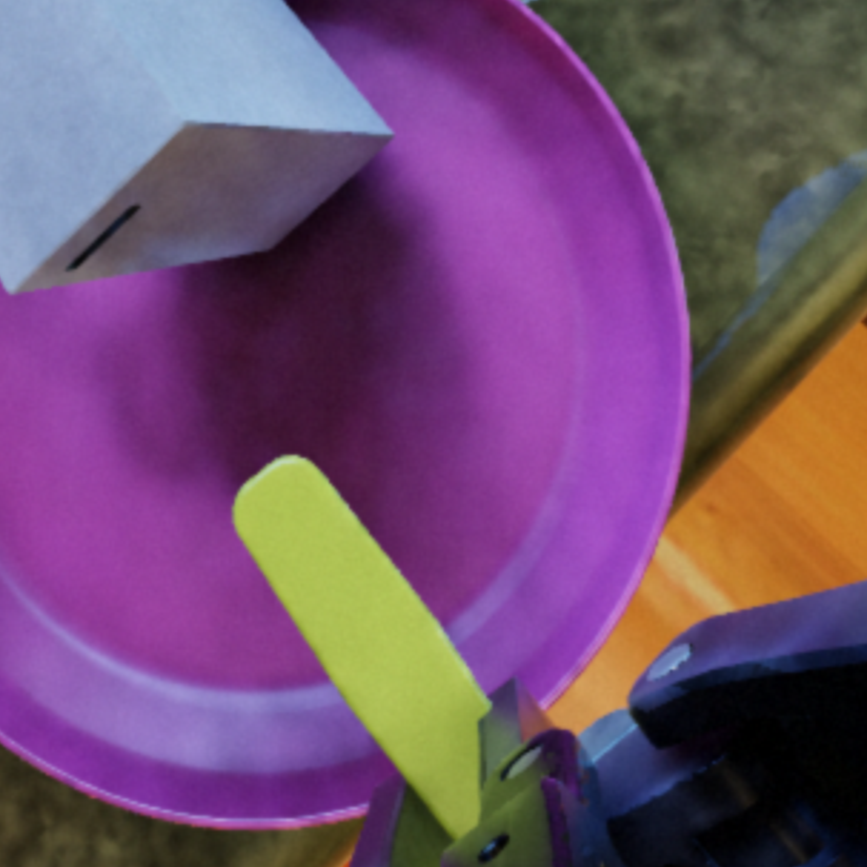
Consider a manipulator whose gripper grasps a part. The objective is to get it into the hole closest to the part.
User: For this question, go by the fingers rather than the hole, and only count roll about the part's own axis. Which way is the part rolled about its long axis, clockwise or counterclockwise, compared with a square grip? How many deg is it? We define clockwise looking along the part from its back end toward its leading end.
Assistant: 4 degrees clockwise
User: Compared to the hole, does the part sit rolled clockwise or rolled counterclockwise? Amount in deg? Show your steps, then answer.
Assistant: Across its leading end, its midline runs from [226, 497] to [290, 447]
Matched to the hole, that would run from [230, 494] to [286, 449]
So it's rolled about 21° clockwise
Answer: 21 degrees clockwise
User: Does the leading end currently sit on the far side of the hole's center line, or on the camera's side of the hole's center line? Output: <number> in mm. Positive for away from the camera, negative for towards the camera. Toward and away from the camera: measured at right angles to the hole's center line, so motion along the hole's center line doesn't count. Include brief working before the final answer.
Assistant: Leading end at [258, 472], hole at [103, 238]
Gap along the axis ≈ 42.3 mm
Pushed straight in, it lands at [100, 235]
Its miss has a component of 4.0 px towards the camera
Scale that way ≈ 1.91 px/mm
Offset = 4.0 / 1.91 = 2.1 mm
Answer: -2.1
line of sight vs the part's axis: 90 degrees
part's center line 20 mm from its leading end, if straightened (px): [345, 602]
